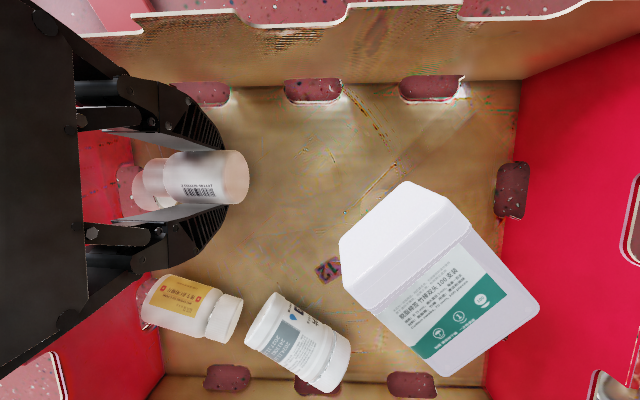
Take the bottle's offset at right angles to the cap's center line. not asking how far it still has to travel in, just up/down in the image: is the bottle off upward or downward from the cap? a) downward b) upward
b
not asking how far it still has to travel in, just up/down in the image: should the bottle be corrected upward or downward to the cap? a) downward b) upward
a
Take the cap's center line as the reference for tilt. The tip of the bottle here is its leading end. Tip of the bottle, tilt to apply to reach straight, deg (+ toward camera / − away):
8°
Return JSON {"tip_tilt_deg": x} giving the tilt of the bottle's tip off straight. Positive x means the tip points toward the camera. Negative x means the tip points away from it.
{"tip_tilt_deg": -8}
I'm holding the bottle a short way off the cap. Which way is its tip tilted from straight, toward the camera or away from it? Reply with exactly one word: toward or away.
away
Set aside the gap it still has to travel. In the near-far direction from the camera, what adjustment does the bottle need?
Move it farther from the camera.
